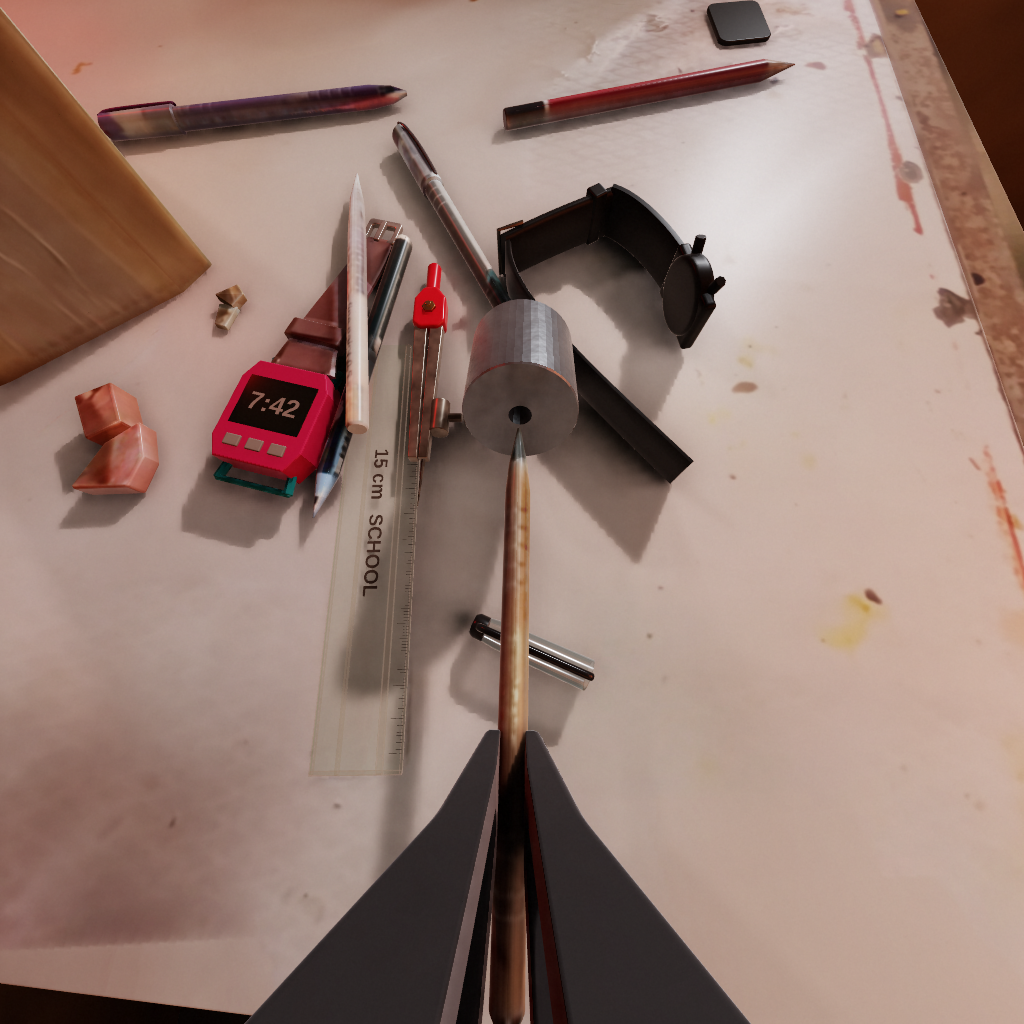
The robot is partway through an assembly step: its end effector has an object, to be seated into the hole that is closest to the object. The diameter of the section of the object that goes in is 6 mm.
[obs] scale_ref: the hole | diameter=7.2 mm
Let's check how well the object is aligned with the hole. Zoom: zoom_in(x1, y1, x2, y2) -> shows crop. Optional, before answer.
zoom_in(460, 380, 590, 510)
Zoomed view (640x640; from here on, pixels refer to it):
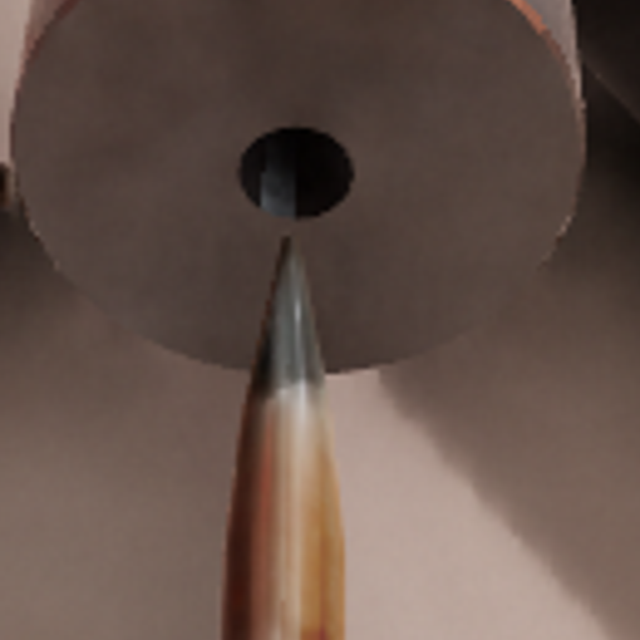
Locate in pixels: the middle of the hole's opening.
[295, 174]
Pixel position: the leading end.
[290, 239]
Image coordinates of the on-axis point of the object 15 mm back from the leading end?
[285, 457]
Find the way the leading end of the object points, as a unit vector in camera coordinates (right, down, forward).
[0.03, -0.95, 0.32]
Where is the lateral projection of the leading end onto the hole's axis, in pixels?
[295, 203]
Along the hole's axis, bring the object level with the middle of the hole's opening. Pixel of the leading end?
[291, 210]
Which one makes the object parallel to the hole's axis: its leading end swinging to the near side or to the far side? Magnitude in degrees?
19° to the far side
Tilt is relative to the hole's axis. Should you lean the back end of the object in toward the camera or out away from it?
toward
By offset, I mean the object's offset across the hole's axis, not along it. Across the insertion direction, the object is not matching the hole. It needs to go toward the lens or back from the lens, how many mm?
Toward the lens, 2.9 mm.
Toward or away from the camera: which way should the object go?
Toward the camera
